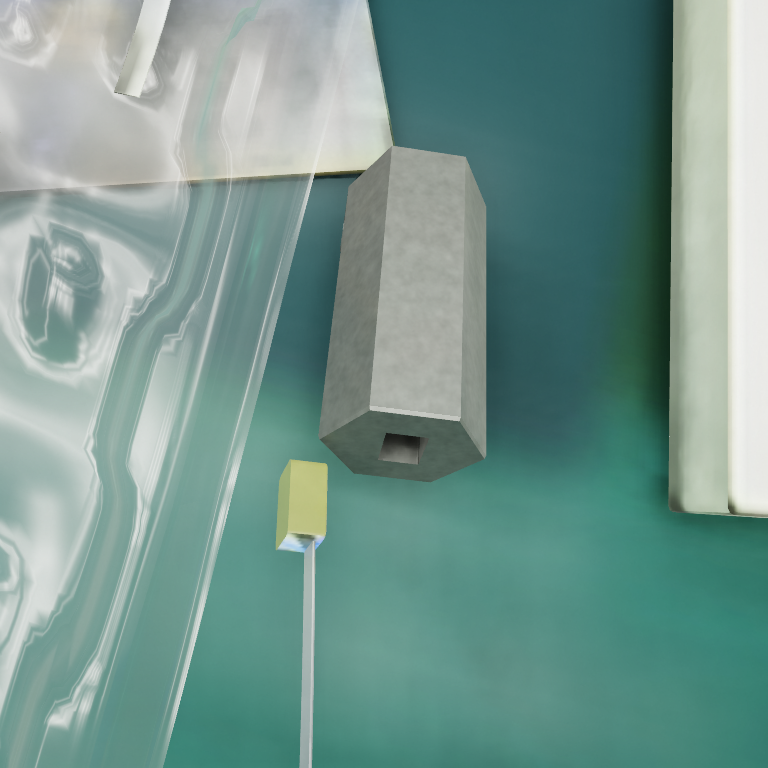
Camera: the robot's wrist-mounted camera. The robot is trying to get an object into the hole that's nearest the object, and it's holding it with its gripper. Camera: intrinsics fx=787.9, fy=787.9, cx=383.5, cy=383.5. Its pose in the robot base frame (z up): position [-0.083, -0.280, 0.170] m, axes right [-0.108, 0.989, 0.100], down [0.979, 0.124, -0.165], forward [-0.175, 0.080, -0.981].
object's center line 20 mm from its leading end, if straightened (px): [285, 603]
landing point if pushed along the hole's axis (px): [305, 450]
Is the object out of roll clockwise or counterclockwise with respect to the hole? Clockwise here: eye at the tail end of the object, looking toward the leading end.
clockwise
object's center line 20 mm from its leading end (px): [298, 604]
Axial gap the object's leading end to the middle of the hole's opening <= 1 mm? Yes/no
no
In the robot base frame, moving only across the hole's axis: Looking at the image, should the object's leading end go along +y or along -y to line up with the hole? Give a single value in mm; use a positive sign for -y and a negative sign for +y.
-14.3
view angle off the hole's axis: 64°
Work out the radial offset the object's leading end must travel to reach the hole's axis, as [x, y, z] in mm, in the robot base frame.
[-1.5, 14.3, 4.0]
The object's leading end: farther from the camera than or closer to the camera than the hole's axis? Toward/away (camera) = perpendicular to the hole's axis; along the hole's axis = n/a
farther
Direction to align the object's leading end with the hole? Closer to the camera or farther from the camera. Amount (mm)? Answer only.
3.4 mm closer
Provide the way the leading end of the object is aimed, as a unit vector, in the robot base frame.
[-0.94, -0.08, -0.34]
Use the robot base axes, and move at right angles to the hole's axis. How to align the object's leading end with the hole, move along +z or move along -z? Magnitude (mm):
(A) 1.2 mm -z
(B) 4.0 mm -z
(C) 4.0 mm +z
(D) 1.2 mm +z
C
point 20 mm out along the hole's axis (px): [394, 581]
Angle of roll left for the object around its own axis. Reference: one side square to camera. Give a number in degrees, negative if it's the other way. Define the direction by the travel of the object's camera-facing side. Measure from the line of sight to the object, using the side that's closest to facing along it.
-12
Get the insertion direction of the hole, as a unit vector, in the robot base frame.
[-0.94, 0.00, -0.35]
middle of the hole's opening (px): [402, 449]
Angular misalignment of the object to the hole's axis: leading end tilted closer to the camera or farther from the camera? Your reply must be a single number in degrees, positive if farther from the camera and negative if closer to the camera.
-1
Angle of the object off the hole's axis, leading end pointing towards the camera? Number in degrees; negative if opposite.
1
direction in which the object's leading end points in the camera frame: [-0.01, -0.87, 0.49]
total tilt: 5°
